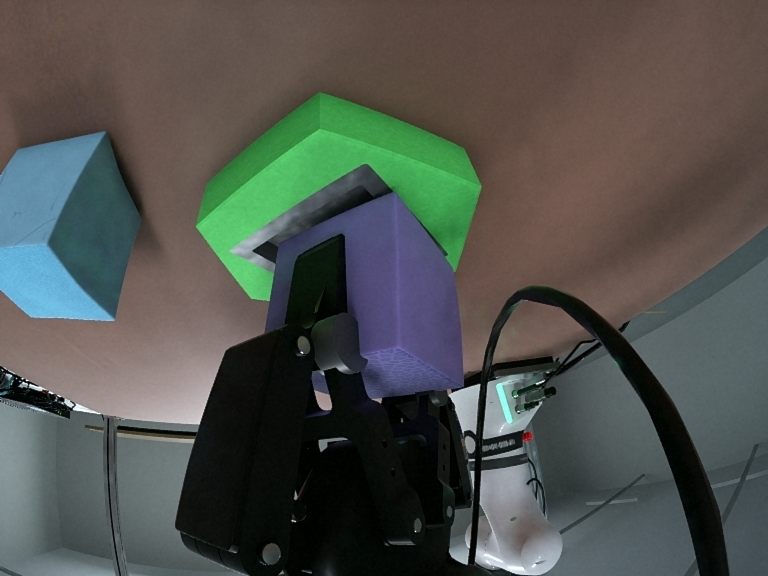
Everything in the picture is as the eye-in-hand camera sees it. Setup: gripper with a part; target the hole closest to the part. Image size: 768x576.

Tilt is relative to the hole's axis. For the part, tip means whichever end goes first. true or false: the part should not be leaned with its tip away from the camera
true
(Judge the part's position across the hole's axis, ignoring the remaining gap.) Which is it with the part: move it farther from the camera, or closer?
Move it farther from the camera, 3.7 mm.
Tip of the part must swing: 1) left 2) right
1
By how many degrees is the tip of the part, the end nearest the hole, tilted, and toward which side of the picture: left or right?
8° to the right
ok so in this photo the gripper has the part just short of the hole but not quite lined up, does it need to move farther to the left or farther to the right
farther to the left
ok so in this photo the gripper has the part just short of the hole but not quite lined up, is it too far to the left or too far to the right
too far to the right
